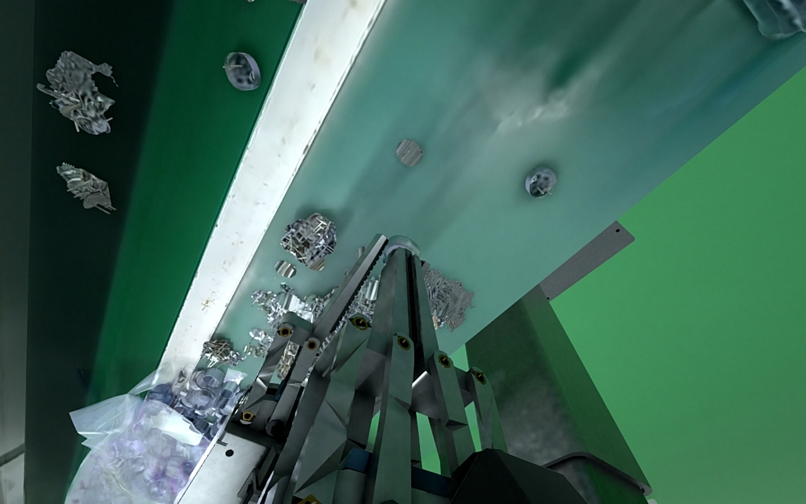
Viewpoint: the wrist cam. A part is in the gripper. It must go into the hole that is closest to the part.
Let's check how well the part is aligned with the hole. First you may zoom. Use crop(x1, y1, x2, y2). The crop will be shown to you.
crop(350, 200, 450, 300)
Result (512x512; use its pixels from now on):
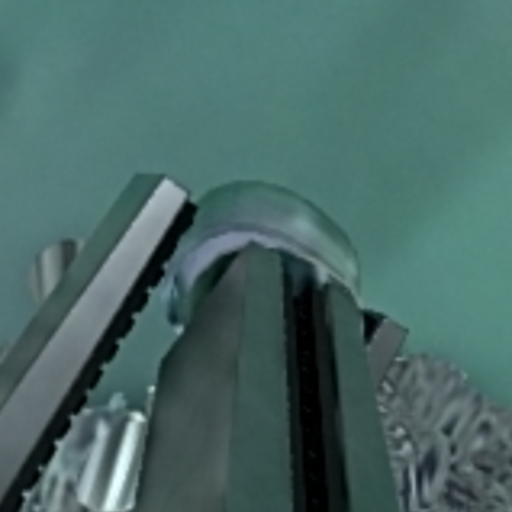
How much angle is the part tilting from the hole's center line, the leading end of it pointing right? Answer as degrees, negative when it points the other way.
-4
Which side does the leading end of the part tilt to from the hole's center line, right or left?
left
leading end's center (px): x=274, y=315
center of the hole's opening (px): x=259, y=307
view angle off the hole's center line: 33°
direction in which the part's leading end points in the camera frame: [-0.02, -0.50, 0.87]
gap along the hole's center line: 2 mm
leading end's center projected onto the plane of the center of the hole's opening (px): x=275, y=308
